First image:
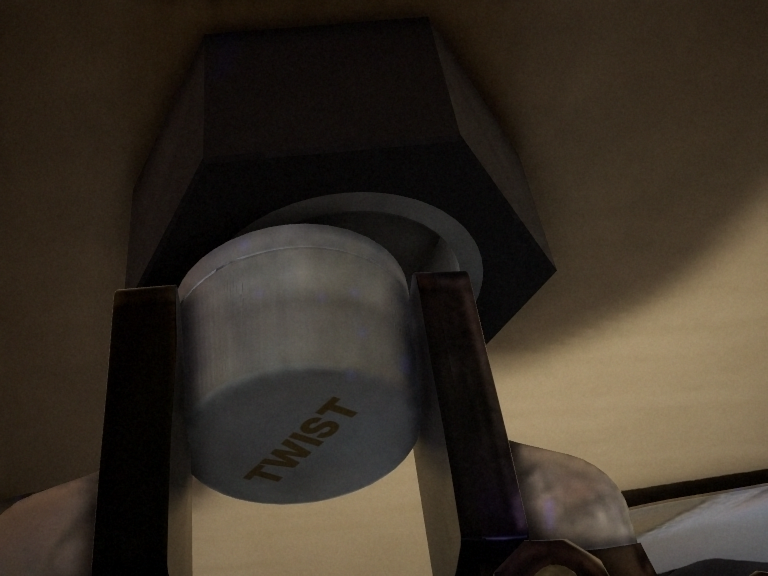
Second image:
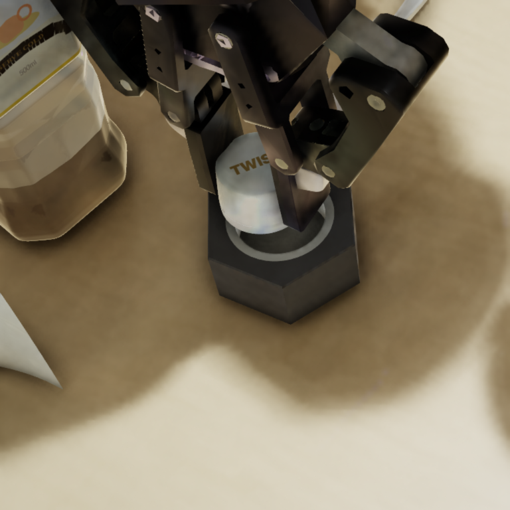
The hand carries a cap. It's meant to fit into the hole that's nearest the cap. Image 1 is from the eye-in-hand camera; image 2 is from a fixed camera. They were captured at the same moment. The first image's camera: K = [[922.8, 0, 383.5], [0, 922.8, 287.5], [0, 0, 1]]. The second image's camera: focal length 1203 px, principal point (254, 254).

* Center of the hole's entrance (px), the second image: (279, 216)
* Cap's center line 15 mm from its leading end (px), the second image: (259, 173)
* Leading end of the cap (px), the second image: (264, 199)
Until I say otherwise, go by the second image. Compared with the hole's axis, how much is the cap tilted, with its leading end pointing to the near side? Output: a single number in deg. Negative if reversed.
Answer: 1
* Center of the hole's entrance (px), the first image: (343, 295)
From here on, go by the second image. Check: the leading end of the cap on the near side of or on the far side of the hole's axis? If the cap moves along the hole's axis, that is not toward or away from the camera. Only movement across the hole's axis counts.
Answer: Far side
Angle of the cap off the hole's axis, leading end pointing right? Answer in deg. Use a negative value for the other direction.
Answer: -2
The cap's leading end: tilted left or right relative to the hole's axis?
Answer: Left
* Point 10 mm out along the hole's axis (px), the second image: (276, 200)
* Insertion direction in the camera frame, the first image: [-0.12, -0.75, 0.65]
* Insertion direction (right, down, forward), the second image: [0.14, 0.54, 0.83]
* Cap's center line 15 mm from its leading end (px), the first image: (299, 398)
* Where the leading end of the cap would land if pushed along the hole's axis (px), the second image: (265, 204)
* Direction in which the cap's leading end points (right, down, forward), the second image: [0.11, 0.56, 0.82]
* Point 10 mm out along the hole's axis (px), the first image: (350, 351)
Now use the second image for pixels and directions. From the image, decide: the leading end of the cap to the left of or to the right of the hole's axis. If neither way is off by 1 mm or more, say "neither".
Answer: Left
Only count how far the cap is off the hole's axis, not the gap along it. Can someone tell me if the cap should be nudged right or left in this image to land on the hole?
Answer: It should be nudged right.
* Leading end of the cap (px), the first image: (291, 309)
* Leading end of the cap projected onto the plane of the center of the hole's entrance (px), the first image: (290, 289)
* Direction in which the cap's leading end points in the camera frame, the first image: [-0.13, -0.72, 0.68]
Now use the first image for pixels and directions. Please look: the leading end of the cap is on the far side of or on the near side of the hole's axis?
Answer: Near side
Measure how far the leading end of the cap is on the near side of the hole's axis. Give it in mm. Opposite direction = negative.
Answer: 2
